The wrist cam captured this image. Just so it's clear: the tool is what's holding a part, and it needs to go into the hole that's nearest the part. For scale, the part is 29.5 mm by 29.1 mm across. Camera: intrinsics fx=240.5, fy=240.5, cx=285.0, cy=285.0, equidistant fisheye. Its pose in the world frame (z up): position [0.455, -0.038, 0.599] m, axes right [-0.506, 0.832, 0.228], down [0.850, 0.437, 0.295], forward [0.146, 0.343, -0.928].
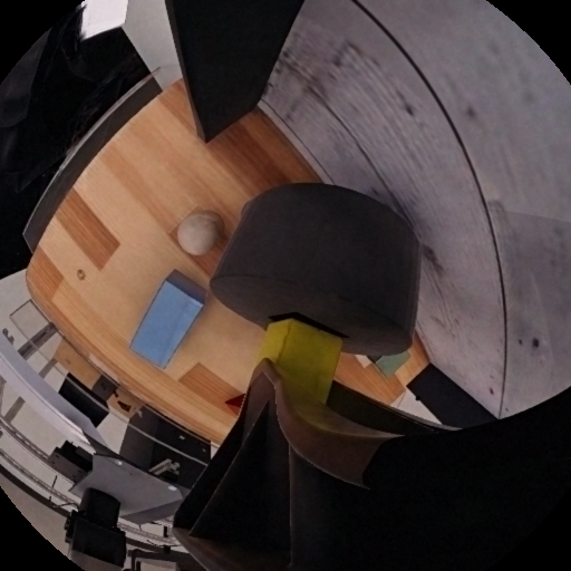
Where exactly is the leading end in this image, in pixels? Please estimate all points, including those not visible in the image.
(304, 330)
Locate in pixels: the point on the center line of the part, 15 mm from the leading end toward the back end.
(296, 359)
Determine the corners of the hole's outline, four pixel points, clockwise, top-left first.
(266, 317), (296, 311), (351, 337), (313, 337)
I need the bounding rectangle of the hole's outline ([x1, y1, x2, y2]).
[266, 311, 351, 337]
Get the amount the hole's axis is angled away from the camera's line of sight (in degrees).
77°
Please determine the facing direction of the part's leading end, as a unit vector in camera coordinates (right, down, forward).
[0.30, -0.89, 0.35]
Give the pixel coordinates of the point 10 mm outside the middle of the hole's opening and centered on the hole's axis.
(300, 347)
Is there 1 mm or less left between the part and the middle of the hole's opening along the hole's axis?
Yes
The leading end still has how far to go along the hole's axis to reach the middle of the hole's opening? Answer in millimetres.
0.7 mm
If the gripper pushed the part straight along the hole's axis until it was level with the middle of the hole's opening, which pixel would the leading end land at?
(305, 329)
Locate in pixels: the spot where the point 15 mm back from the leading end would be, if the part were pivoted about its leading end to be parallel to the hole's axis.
(295, 359)
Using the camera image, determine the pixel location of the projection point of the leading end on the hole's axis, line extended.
(306, 328)
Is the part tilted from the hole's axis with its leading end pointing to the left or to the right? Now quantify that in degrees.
Left, 1°
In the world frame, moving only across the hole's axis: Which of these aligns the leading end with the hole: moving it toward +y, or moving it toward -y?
-y
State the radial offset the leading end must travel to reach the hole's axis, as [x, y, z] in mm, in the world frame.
[-2.4, -2.3, 4.0]
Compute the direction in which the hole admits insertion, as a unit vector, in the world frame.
[-0.86, 0.00, -0.51]
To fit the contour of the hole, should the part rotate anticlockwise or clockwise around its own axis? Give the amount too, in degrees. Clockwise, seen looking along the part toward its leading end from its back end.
Clockwise, 5°
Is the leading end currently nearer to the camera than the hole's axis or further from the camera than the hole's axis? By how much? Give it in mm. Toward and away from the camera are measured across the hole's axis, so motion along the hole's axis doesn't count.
Unclear from this view: somewhere between 2.0 mm nearer and 9.0 mm further. I'd look again from closer, or from another side.
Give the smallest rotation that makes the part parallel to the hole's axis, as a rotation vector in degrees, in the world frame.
[1, 0, -1]
